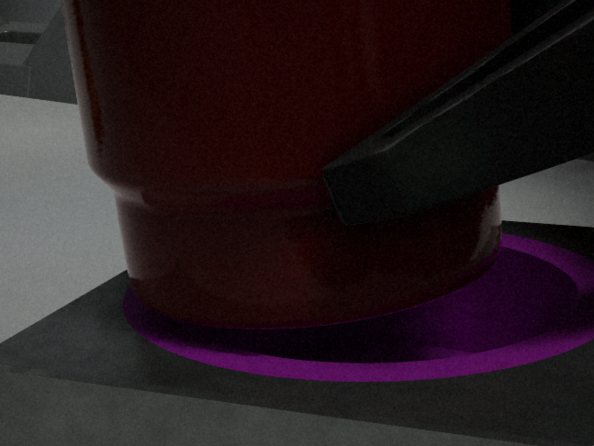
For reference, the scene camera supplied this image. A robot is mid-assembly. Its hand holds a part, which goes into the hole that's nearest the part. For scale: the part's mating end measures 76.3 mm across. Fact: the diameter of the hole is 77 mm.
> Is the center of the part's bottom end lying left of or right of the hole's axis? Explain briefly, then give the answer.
Lower end at [315, 266], hole at [369, 289]
Gap along the axis ≈ 5.7 mm
Pushed straight in, it lands at [315, 295]
Its miss has a component of 53.8 px left
Scale that way ≈ 5.33 px/mm
Offset = 53.8 / 5.33 = 10.1 mm
Final answer: left

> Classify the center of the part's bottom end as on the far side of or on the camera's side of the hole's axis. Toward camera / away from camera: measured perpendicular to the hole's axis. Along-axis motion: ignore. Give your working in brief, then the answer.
Lower end at [315, 266], hole at [369, 289]
Gap along the axis ≈ 5.7 mm
Pushed straight in, it lands at [315, 295]
Its miss has a component of 4.6 px towards the camera
Scale that way ≈ 1.66 px/mm
Offset = 4.6 / 1.66 = 2.8 mm
Final answer: camera's side

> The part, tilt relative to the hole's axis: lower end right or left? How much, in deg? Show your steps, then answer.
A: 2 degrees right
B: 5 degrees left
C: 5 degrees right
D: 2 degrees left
Lower end at [315, 266]
30 mm back along its center line: [297, 108]
If it were straight, that would be at [310, 106]
The difference has a component of 13.7 px left
At about 5.56 px/mm, that's 13.7 / 5.56 = 2.5 mm
Its back end leans asin(2.5 / 30) = 5° that way, so its lower end points right
Final answer: C

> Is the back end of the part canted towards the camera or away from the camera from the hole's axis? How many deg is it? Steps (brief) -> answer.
If it were straight, the part would be seen about 73° from end-on
It's seen about 72° from end-on
Its back end leans 73 - 72 = 1° towards the camera, so its lower end points away from the camera
Final answer: 1 degree towards

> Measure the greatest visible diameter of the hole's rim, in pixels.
414

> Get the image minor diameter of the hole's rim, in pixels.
128

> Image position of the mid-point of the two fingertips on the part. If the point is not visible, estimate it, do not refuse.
[249, 148]

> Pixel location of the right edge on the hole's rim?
[576, 285]

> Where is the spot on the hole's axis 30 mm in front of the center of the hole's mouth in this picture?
[367, 133]

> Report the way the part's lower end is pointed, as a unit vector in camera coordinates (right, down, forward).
[0.12, 0.95, 0.29]

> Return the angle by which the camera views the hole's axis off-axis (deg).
72
